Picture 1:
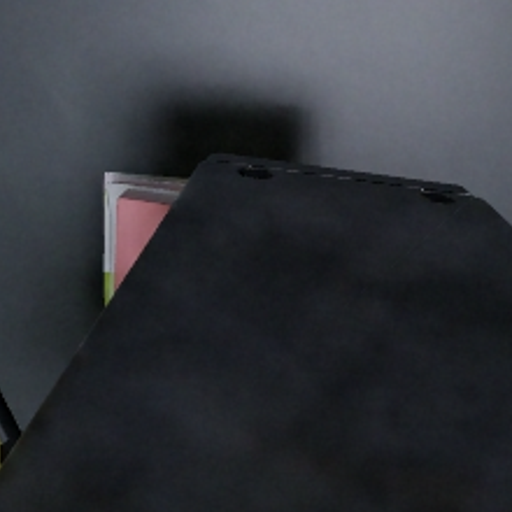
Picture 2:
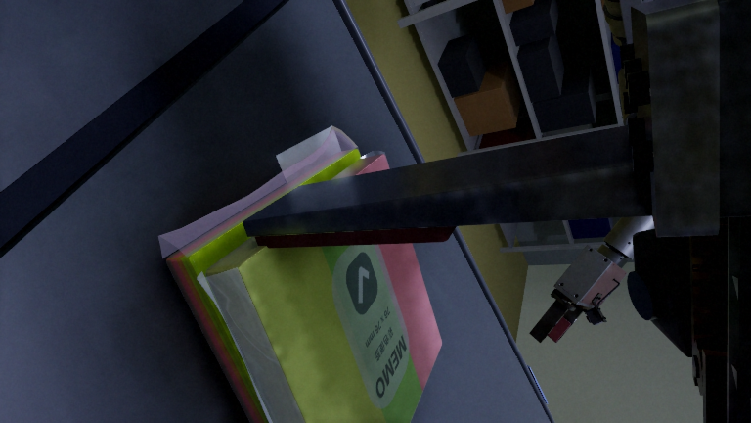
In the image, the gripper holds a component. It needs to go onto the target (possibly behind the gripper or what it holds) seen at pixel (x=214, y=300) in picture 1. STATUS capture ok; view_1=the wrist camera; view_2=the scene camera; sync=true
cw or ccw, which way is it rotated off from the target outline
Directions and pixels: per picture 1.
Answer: cw

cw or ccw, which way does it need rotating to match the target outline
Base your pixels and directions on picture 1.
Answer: ccw

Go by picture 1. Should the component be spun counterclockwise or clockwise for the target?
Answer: Counterclockwise

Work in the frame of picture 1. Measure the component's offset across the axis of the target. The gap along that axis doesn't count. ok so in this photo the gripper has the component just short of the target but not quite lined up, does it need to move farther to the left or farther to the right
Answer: farther to the left

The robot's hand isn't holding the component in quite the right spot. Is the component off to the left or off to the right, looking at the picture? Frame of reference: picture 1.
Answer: It's off to the right.

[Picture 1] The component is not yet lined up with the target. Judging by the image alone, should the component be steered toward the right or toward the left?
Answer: Toward the left

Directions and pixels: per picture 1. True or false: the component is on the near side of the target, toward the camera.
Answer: True

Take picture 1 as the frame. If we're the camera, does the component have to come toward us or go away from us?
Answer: away from us

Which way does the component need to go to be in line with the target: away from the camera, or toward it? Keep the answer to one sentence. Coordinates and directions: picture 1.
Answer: It needs to go away from the camera.

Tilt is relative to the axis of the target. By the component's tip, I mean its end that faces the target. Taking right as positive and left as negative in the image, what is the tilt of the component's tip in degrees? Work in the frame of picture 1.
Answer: 6°
